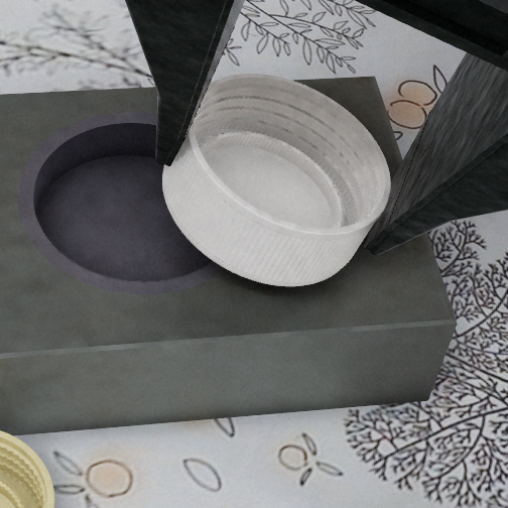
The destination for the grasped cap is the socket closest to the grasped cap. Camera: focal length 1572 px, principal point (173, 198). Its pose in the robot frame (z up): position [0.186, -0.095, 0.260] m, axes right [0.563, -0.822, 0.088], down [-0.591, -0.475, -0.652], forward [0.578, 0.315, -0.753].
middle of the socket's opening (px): (138, 198)
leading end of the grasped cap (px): (257, 209)
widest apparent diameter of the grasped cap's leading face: 206 px
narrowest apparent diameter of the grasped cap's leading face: 135 px
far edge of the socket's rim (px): (152, 124)
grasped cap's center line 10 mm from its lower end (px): (277, 173)
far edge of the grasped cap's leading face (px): (262, 140)
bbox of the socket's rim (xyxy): [33, 123, 241, 281]
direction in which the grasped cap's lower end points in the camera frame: [-0.33, 0.66, 0.67]
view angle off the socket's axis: 41°
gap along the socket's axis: 7 mm
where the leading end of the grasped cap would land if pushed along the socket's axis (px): (252, 233)

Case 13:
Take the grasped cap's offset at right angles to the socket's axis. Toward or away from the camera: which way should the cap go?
Away from the camera

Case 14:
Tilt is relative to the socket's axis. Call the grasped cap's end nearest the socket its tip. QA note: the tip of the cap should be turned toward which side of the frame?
Right

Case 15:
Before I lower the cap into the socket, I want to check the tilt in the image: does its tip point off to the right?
No

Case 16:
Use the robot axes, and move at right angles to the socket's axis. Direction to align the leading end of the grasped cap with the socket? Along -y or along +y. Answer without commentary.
+y

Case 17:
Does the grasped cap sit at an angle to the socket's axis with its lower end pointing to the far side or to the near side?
near side

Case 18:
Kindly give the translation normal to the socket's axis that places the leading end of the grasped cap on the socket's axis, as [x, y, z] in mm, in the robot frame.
[-6.6, 22.5, 0.0]

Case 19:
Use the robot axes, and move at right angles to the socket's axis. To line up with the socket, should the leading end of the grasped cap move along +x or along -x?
-x

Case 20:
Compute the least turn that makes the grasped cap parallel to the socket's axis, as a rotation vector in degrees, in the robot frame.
[-10, -11, 0]

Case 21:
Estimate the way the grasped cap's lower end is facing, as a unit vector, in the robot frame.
[-0.19, 0.17, -0.97]
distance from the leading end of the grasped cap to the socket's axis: 24 mm
